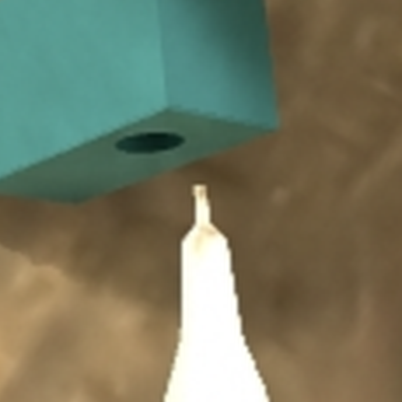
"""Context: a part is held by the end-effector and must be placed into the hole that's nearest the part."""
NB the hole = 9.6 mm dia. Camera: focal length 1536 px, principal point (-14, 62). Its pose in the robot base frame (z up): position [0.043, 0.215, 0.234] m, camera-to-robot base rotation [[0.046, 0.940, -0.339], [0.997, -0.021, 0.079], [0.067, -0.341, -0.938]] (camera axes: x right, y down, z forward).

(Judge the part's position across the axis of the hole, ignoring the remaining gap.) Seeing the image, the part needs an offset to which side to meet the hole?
The left
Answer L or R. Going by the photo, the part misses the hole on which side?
R
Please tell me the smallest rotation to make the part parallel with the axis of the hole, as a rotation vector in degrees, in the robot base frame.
[0, 0, 1]
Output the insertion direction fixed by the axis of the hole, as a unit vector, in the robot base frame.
[-1.00, 0.00, 0.00]
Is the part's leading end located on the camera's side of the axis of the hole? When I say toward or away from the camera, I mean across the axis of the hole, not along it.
No
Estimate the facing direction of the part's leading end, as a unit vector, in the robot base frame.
[-1.00, 0.02, 0.01]
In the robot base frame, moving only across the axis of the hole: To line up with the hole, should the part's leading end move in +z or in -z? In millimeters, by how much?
+z, 2.8 mm
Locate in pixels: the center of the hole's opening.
(149, 143)
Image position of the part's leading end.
(200, 186)
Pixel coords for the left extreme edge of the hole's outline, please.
(114, 146)
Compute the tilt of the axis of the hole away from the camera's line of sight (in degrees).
74°
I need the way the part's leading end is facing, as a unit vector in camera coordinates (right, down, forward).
[-0.03, -0.94, 0.33]
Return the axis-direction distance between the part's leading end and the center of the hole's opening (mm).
5.6 mm
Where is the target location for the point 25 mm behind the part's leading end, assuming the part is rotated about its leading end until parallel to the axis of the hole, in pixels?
(217, 368)
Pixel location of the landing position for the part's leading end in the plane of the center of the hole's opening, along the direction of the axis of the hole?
(196, 147)
